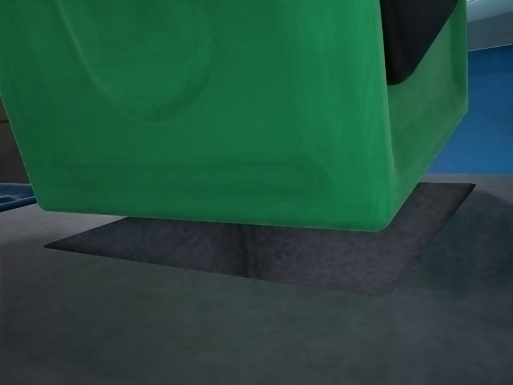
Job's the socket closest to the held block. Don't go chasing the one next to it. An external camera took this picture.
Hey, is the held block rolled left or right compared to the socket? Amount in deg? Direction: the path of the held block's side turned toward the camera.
1.2° right

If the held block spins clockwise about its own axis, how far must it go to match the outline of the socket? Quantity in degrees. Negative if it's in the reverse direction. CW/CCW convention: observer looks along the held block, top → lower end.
1.2

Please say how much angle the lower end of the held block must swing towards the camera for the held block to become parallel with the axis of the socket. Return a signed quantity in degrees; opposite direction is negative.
6.8

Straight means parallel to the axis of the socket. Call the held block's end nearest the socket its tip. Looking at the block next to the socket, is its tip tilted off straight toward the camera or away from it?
Its tip is tilted off away from the camera.

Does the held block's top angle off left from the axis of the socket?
yes

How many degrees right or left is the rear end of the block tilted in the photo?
4.3° left.

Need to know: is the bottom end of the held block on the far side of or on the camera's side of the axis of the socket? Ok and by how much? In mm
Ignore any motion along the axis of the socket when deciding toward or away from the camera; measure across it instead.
0.6 mm to the far side

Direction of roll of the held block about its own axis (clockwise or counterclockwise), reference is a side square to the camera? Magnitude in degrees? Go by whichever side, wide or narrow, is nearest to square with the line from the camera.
31.2° clockwise
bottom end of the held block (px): (274, 160)
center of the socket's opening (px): (280, 211)
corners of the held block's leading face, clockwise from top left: (36, 214), (230, 128), (470, 115), (387, 239)
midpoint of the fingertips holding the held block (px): (242, 80)
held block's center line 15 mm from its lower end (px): (259, 69)
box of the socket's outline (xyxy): [38, 179, 478, 298]
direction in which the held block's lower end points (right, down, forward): [0.16, 0.93, 0.34]
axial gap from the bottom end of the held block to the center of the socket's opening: 9.0 mm
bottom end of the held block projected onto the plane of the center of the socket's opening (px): (278, 211)
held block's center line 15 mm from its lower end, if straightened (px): (266, 68)
